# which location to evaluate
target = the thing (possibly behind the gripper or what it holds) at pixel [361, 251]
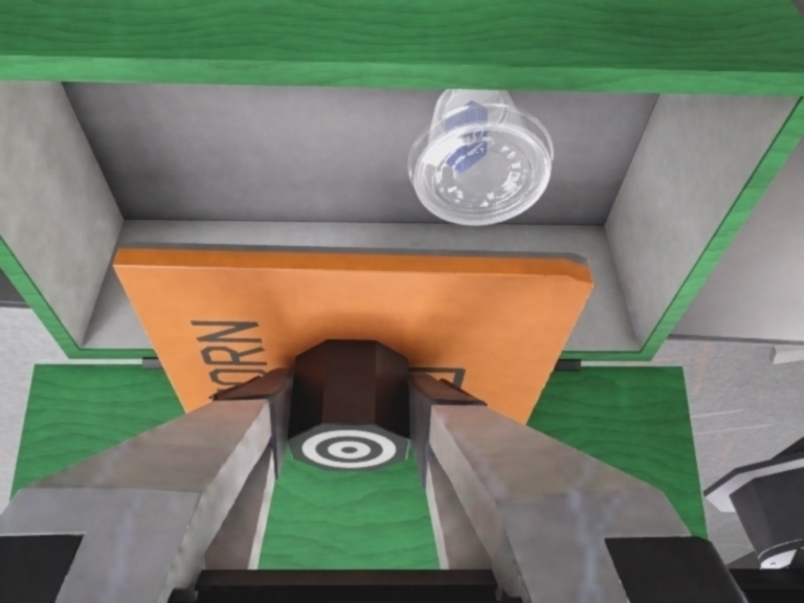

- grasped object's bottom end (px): (360, 342)
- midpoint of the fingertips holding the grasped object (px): (351, 402)
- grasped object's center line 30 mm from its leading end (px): (357, 450)
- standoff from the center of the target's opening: 30.3 mm
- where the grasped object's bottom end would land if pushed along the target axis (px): (363, 255)
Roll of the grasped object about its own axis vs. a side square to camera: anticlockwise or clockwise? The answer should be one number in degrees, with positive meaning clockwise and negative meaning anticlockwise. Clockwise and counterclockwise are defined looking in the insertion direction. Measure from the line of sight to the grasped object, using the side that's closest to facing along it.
-1
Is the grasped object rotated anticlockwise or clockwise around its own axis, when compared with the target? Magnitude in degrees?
clockwise, 1°
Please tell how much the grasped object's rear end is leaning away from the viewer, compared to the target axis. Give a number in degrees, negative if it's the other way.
1
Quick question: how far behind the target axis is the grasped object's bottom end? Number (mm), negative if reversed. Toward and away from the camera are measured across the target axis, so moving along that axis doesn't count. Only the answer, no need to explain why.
1.8
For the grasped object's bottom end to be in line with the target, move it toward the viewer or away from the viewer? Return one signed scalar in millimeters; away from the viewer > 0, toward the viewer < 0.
-1.8
